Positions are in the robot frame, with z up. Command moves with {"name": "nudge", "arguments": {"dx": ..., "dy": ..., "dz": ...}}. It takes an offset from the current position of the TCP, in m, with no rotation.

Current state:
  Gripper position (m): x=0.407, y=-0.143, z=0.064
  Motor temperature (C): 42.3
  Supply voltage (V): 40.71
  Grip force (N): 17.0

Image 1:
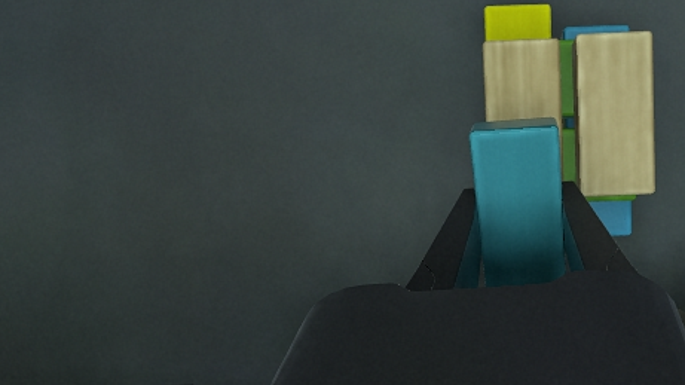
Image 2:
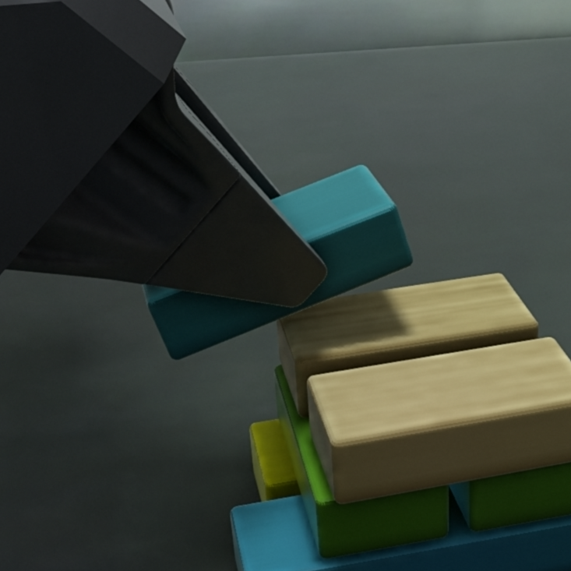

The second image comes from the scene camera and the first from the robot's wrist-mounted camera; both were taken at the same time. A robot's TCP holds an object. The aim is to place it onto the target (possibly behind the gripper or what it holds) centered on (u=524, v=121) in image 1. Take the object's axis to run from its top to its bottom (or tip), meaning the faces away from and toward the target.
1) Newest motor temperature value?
42.3 C
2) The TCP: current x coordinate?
0.407
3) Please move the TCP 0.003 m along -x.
{"name": "nudge", "arguments": {"dx": -0.003, "dy": 0.000, "dz": 0.000}}
